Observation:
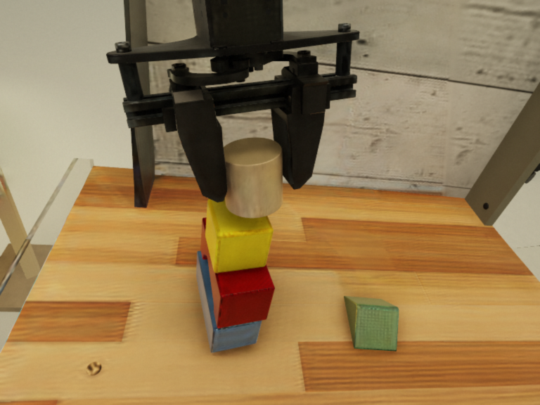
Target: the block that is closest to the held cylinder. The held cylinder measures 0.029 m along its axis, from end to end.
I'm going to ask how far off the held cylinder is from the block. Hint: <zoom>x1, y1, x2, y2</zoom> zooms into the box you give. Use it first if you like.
<zoom>140, 120, 320, 300</zoom>
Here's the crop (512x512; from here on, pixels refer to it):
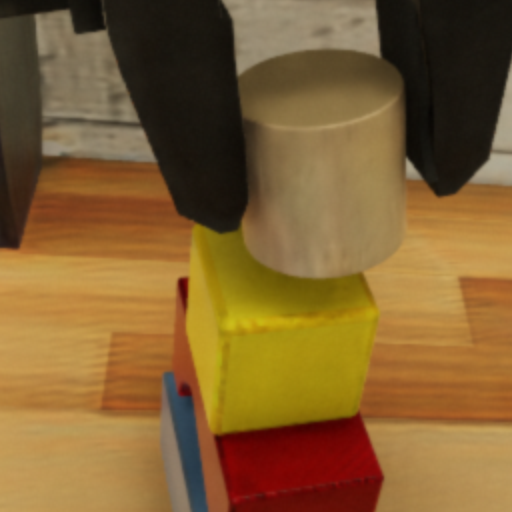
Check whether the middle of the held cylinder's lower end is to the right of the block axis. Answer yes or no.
yes
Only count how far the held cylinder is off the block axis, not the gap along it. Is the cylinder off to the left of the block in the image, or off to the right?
It's off to the right.
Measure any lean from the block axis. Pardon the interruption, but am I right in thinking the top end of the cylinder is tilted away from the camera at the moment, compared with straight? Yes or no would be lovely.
Yes
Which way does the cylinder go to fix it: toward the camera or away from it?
Toward the camera, 1.7 mm.
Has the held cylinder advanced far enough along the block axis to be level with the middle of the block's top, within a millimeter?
no
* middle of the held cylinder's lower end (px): (325, 232)
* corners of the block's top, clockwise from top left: (190, 219), (336, 206), (382, 310), (222, 329)
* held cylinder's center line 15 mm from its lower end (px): (320, 159)
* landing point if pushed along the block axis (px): (320, 262)
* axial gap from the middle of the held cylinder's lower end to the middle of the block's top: 7.3 mm
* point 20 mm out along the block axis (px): (295, 176)
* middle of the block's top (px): (283, 263)
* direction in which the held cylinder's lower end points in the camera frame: [0.03, 0.83, 0.55]
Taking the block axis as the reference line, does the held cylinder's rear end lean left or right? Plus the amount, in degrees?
11° left
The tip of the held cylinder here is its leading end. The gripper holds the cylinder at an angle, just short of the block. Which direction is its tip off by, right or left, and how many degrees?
Right, 11 degrees
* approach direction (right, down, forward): [-0.15, 0.76, 0.64]
